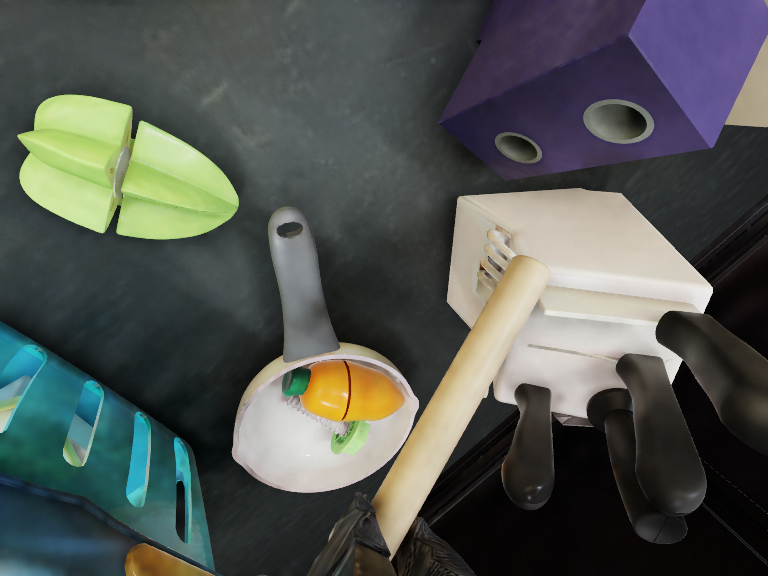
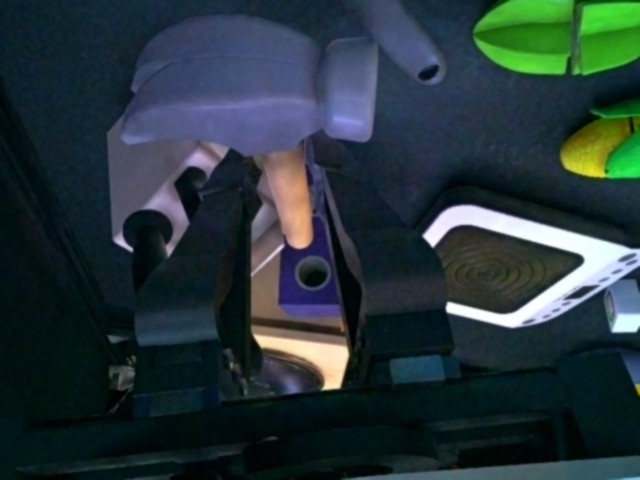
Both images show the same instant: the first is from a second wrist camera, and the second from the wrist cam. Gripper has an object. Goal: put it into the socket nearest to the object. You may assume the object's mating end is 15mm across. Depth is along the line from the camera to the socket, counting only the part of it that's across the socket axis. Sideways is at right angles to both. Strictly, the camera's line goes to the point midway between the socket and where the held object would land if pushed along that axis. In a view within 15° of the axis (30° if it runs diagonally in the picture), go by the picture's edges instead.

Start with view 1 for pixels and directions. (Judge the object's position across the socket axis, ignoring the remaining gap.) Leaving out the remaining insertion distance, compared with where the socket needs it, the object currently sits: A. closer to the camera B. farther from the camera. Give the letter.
B
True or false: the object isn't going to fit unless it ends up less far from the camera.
True
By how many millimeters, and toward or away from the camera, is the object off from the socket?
5.9 mm away from the camera.
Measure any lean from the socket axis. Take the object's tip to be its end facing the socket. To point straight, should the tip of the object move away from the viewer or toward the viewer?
toward
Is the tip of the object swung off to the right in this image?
Yes.
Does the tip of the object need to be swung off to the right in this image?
No.
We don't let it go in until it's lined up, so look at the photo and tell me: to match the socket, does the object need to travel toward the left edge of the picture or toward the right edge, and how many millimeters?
Toward the right edge, 3.8 mm
